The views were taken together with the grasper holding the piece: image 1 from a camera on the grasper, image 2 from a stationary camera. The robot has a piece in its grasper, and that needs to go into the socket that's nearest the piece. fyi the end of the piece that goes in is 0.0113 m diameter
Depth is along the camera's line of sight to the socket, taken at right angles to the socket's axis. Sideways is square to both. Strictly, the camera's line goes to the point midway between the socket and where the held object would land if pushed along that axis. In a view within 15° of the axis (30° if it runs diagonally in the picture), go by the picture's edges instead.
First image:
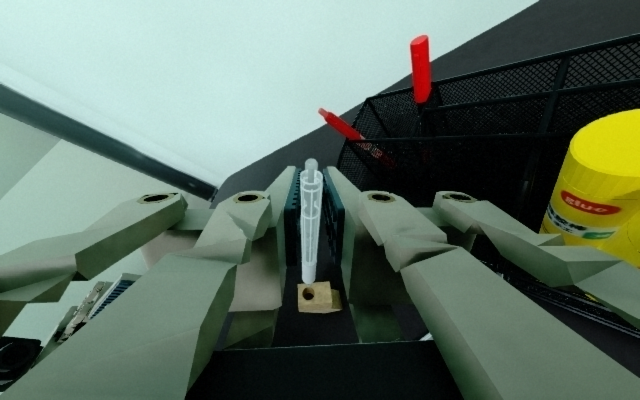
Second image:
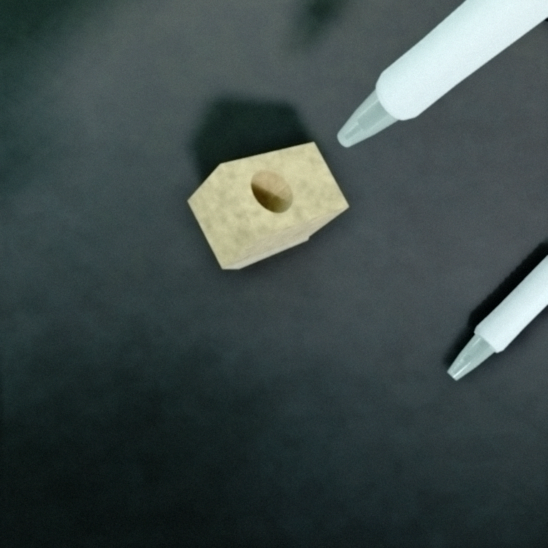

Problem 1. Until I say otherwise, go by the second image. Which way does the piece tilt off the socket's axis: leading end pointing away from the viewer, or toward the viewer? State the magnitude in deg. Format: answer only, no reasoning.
0 degrees

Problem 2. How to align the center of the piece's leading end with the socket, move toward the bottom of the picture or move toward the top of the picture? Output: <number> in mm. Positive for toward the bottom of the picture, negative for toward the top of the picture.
-2

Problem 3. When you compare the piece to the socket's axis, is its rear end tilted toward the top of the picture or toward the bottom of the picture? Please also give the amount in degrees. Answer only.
down, 2 degrees
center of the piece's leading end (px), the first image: (308, 284)
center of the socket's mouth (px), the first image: (308, 293)
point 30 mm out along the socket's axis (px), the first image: (308, 282)
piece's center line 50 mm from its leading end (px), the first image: (309, 261)
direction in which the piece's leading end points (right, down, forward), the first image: [-0.05, 0.69, 0.72]
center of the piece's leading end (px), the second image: (344, 139)
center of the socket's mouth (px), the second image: (272, 191)
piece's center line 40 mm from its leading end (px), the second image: (479, 29)
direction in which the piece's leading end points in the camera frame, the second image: [-0.55, 0.35, 0.76]
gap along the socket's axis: 30 mm
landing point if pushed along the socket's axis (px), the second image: (277, 198)
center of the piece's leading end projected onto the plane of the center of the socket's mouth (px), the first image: (308, 295)

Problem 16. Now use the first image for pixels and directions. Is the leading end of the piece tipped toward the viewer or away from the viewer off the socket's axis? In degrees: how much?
away, 2 degrees

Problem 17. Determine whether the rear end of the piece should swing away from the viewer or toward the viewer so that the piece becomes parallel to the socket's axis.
away
